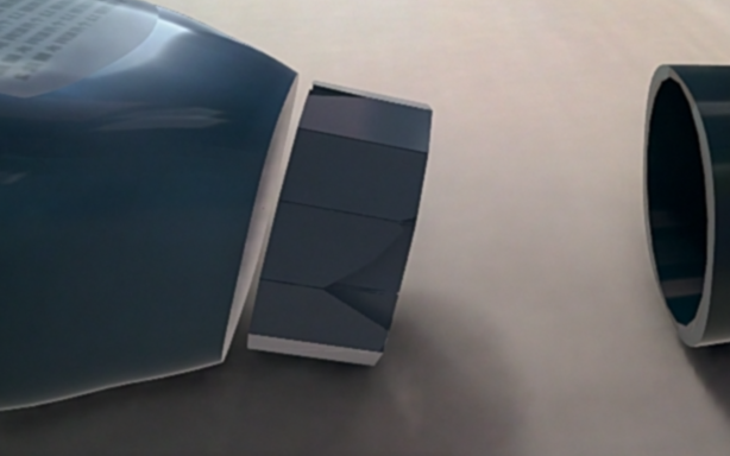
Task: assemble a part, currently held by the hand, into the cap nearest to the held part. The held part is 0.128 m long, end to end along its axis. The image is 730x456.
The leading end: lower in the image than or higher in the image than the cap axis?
lower

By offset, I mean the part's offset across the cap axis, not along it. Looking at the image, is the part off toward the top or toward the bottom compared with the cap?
It's off toward the bottom of the image.

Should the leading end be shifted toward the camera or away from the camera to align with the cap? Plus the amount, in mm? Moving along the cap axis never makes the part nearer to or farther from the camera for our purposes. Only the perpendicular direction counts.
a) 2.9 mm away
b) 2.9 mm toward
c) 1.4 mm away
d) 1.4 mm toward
d

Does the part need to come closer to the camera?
Yes.
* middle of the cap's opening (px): [673, 199]
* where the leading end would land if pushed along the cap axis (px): [672, 215]
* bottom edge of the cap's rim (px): [681, 326]
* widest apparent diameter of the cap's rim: 250 px
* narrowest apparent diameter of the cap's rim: 59 px

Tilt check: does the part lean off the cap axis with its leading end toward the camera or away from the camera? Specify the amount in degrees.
away, 7°

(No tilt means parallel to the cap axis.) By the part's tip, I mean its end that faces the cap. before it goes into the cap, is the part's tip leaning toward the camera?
no

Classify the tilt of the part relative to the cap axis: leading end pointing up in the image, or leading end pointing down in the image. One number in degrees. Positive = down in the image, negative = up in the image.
14

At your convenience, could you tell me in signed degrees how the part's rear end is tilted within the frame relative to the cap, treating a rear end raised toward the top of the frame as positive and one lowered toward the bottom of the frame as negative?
+14°
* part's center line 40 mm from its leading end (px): [84, 171]
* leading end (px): [403, 230]
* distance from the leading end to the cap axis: 2.6 mm
